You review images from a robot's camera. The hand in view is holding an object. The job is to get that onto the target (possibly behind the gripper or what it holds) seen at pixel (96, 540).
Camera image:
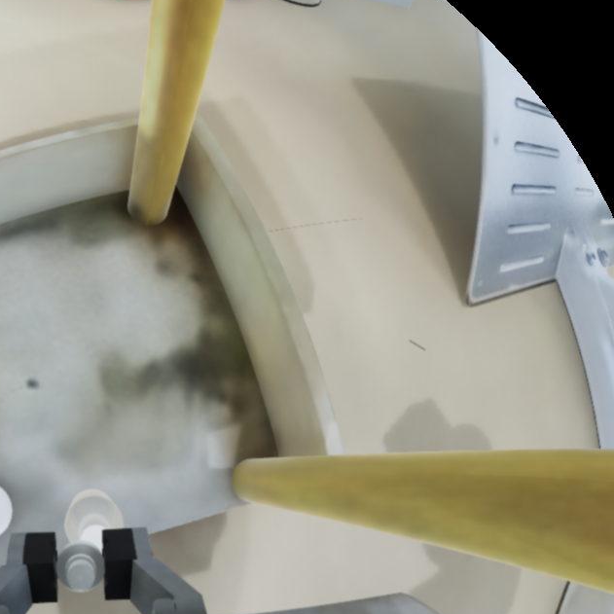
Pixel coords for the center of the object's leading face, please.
(80, 562)

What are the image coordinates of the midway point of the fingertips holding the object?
(79, 542)

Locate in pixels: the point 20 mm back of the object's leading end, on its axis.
(80, 571)

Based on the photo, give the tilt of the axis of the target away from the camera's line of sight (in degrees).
9 degrees

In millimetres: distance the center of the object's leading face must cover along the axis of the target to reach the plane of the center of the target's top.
Unclear when looking along the axis: about 0 to 8 mm. A look from the side would settle it.

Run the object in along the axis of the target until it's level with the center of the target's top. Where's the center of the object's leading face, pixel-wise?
(80, 559)

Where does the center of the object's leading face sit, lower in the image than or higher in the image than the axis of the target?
Lower

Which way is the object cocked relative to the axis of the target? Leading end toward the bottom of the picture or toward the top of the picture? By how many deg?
Down, 4 degrees

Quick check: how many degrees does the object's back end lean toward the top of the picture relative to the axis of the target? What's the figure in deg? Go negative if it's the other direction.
4

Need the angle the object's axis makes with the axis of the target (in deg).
4 degrees
